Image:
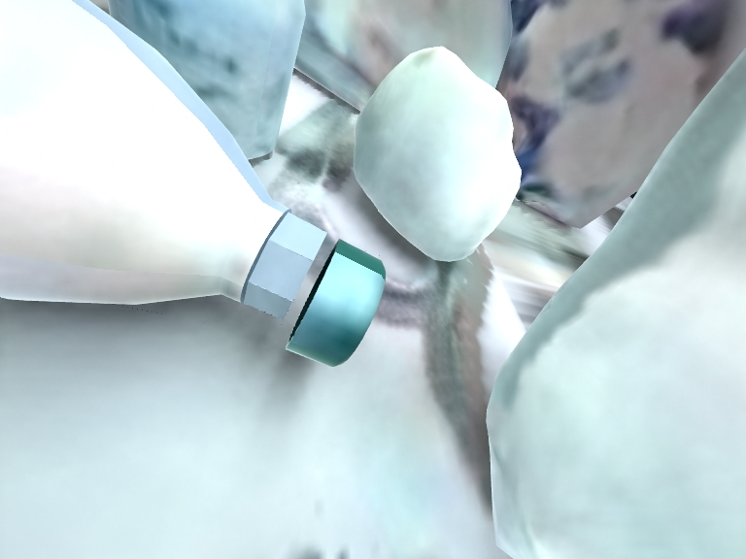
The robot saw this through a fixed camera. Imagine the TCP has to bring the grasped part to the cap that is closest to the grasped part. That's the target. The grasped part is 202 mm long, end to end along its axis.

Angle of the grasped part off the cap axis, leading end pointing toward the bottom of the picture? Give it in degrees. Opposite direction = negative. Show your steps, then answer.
Leading end at (306, 274)
50 mm back along its center line: (121, 185)
If it were straight, that would be at (121, 186)
The difference has a component of 0.6 px toward the top of the picture
At about 4.03 px/mm, that's 0.6 / 4.03 = 0.1 mm
Its tail end leans asin(0.1 / 50) = 0° that way
So: 0

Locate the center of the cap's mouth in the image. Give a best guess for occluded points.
(312, 292)

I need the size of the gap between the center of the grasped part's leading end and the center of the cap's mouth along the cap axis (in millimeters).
3.8

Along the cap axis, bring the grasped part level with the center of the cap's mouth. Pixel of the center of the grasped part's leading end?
(318, 279)
